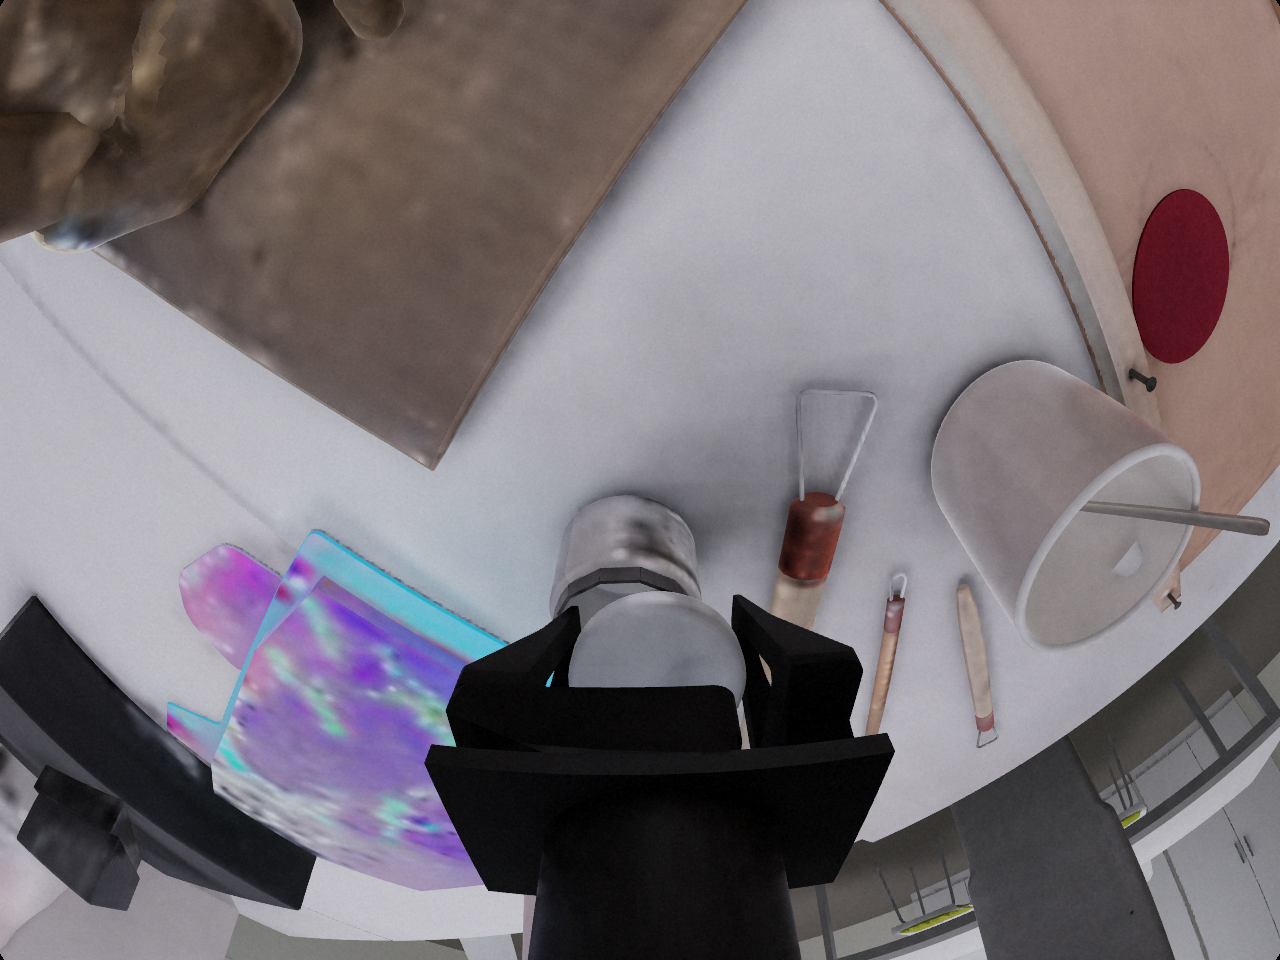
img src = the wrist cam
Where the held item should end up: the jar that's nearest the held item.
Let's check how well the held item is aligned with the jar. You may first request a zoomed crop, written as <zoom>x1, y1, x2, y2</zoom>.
<zoom>460, 460, 810, 810</zoom>
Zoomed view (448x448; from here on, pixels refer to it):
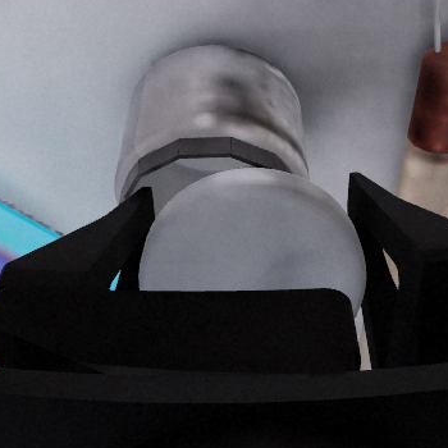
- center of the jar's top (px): (211, 221)
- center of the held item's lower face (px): (252, 268)
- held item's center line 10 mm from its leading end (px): (252, 286)
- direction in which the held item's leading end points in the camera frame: [0.01, -0.16, 0.99]
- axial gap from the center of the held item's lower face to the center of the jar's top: 17 mm
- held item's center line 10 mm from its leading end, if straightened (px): (253, 297)
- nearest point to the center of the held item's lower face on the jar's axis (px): (210, 265)
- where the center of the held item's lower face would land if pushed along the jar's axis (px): (251, 224)
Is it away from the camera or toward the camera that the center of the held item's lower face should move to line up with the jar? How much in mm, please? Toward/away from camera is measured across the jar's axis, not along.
toward, 1 mm
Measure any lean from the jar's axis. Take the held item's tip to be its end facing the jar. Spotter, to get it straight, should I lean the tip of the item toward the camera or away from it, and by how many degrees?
Toward the camera, 22°
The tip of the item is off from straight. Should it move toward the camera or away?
toward
